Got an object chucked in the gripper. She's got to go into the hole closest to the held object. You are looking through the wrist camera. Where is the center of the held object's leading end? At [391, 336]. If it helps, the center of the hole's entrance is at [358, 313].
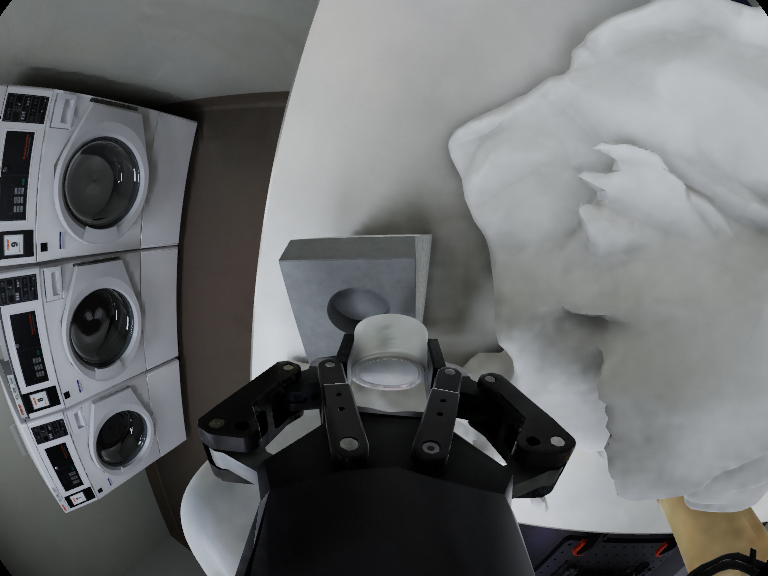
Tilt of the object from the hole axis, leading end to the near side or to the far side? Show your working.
Leading end at [391, 336]
20 mm back along its center line: [389, 364]
If it were straight, that would be at [389, 361]
The difference has a component of 3.7 px to the far side
At about 1.13 px/mm, that's 3.7 / 1.13 = 3.3 mm
Its tail end leans asin(3.3 / 20) = 9° that way, so its leading end points to the near side
Answer: near side
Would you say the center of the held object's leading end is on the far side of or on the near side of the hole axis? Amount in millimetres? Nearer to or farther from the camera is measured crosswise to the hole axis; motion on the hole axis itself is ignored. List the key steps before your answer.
Leading end at [391, 336], hole at [358, 313]
Gap along the axis ≈ 32.3 mm
Pushed straight in, it lands at [392, 301]
Its miss has a component of 15.2 px to the near side
Scale that way ≈ 1.1 px/mm
Offset = 15.2 / 1.1 = 13.8 mm
Answer: 13.8 mm to the near side
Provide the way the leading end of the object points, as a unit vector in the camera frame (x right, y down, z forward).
[0.05, -0.73, 0.68]
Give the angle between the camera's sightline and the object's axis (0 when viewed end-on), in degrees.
55
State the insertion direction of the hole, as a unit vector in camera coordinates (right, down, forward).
[0.05, -0.60, 0.80]
